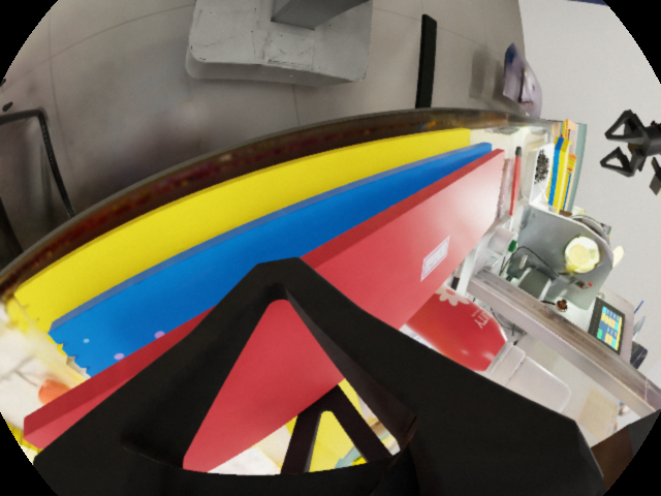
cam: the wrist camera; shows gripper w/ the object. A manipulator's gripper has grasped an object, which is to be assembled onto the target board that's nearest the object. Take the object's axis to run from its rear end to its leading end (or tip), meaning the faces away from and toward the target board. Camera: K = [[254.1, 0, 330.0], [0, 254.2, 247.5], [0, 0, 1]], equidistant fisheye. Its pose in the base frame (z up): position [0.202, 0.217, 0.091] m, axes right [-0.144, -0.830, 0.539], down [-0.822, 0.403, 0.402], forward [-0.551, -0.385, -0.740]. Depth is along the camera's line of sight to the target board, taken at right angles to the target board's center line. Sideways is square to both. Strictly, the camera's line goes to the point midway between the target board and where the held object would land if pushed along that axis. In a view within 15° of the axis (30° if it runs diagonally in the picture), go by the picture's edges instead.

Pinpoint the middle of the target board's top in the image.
(356, 251)

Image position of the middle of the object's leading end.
(396, 270)

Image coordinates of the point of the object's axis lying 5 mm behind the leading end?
(404, 274)

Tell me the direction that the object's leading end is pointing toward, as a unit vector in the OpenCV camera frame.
[-0.65, -0.36, 0.67]

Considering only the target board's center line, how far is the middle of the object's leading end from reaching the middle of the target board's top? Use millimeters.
27 mm

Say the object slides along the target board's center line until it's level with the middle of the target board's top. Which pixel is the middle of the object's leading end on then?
(363, 248)

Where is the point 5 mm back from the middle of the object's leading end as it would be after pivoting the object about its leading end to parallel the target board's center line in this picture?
(403, 275)

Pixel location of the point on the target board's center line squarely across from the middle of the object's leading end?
(390, 274)

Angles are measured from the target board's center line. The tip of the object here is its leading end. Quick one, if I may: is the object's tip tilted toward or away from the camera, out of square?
Toward

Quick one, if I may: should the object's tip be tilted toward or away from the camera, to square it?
Away

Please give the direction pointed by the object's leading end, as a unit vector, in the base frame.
[0.02, 0.14, -0.99]

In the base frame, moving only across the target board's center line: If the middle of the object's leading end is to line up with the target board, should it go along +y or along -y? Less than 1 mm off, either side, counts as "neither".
+y

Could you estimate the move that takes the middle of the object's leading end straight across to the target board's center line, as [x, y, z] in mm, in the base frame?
[0.2, 4.6, 0.0]

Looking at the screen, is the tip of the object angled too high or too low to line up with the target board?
Too low

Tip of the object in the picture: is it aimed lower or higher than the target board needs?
lower

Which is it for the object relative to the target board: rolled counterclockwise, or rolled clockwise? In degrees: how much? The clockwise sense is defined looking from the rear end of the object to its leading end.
1 degree clockwise

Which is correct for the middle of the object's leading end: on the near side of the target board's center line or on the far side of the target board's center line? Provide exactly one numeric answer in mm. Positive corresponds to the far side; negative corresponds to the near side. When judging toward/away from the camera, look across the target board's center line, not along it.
+3

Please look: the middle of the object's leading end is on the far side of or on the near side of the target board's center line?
Far side
